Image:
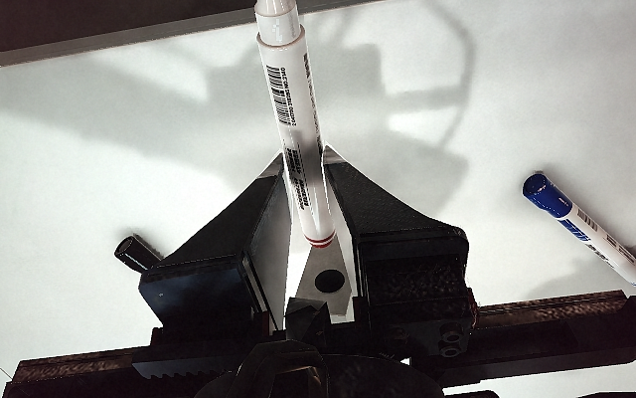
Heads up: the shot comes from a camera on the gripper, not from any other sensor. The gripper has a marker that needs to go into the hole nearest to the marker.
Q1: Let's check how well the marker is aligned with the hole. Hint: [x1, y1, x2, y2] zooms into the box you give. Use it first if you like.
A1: [170, 110, 400, 340]
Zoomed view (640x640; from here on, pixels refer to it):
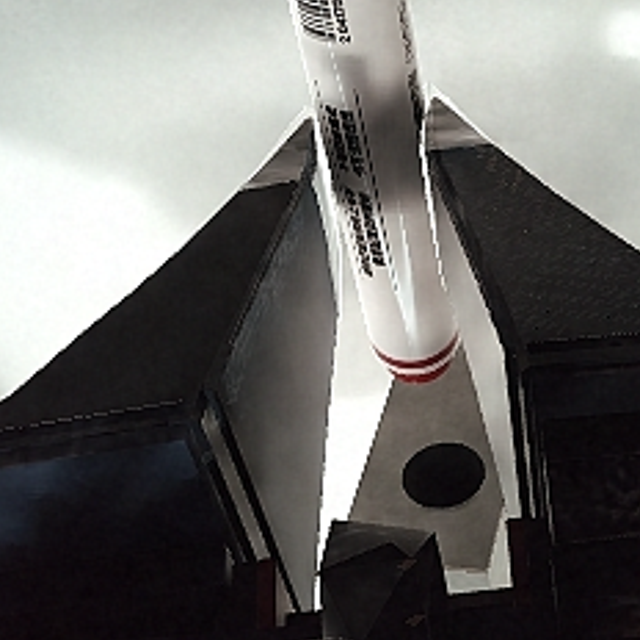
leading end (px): (418, 356)
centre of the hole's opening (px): (443, 474)
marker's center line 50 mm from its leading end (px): (381, 169)
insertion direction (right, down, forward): [0.16, 0.76, 0.63]
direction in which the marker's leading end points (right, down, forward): [0.11, 0.61, 0.79]
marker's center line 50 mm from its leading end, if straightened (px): (368, 121)
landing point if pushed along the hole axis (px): (446, 484)
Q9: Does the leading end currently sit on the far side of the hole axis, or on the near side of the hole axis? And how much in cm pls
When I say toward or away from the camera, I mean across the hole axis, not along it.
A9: near side, 0.26 cm
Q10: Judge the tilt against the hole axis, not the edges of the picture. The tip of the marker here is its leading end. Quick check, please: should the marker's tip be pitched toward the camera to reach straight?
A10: Yes
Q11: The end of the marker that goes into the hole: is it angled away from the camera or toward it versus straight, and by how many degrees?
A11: Away from the camera, 13°
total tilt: 13 degrees
